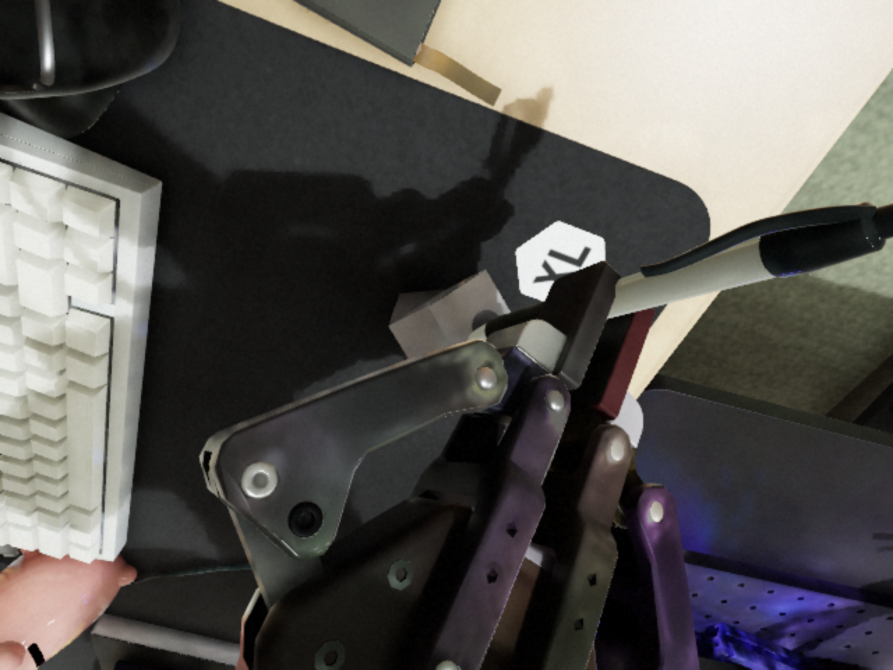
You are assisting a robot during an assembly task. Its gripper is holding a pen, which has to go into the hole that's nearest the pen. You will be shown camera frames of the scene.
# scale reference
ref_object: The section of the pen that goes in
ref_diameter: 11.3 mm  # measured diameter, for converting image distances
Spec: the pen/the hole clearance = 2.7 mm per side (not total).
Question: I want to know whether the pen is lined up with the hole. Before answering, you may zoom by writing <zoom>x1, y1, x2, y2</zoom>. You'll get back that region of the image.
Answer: <zoom>390, 260, 530, 400</zoom>
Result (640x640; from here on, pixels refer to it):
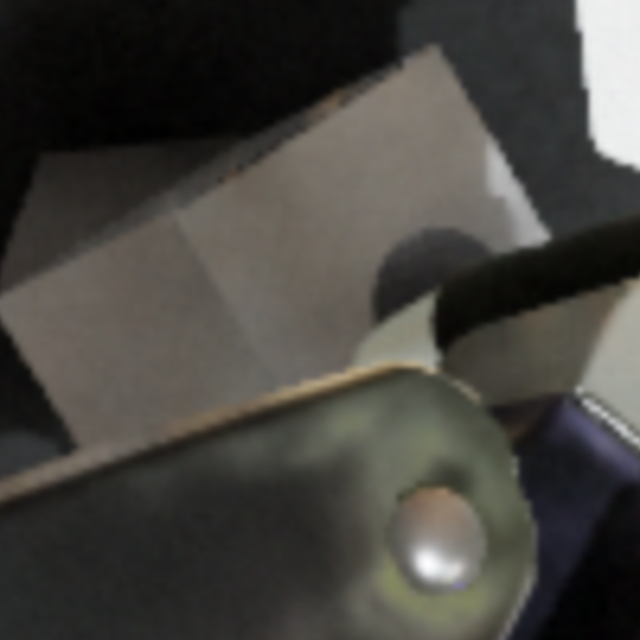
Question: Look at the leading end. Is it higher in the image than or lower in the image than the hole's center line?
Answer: Lower
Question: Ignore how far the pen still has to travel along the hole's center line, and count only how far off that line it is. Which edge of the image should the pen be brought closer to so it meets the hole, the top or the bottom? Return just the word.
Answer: top
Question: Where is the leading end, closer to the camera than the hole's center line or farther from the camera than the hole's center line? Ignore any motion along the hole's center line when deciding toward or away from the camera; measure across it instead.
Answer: Closer
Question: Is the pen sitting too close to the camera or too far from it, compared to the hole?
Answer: Too close
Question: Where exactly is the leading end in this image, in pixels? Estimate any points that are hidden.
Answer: x=371, y=361
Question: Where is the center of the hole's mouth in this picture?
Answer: x=449, y=315
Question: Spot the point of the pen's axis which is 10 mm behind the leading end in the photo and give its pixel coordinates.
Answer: x=435, y=343
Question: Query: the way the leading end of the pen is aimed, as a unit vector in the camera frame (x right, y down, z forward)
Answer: [-0.49, 0.16, 0.85]
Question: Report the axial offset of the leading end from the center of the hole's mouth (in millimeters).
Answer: 1.9
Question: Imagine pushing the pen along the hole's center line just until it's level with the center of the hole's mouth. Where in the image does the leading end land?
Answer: x=359, y=365
